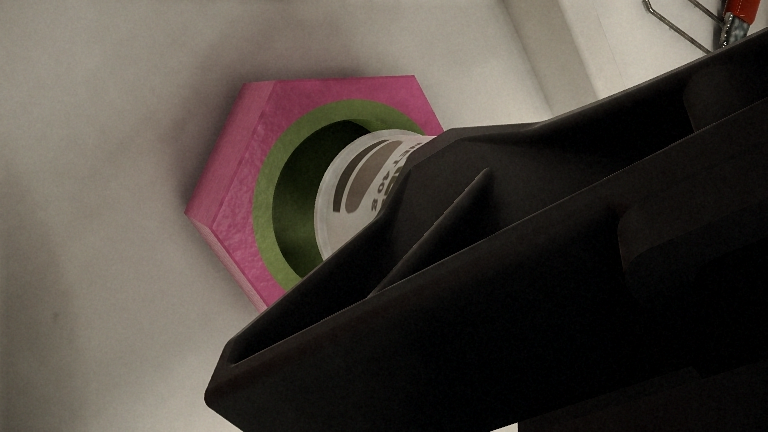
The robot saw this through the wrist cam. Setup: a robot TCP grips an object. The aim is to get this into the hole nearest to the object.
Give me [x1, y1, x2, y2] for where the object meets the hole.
[200, 60, 530, 390]
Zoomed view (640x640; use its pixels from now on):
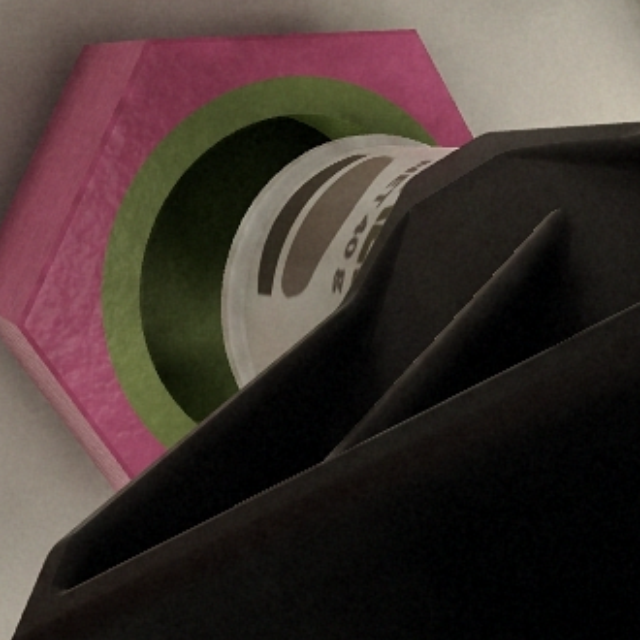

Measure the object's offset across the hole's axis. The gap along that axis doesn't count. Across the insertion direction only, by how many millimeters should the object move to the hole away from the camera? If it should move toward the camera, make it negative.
-9 mm

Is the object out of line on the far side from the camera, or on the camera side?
On the far side from the camera, 9 mm.

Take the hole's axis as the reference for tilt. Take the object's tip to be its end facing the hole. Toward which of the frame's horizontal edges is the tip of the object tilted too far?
Toward the bottom edge

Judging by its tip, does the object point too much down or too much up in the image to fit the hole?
down

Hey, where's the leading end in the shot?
x=371, y=302

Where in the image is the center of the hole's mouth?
x=303, y=287

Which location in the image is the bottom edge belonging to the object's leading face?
x=331, y=464

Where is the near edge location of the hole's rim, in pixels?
x=147, y=241

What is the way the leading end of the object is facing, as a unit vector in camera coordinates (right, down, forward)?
[-0.50, -0.06, 0.87]

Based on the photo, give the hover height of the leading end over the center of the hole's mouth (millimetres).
4 mm

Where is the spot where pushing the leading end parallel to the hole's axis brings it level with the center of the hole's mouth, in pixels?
x=357, y=298

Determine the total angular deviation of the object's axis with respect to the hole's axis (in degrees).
5°
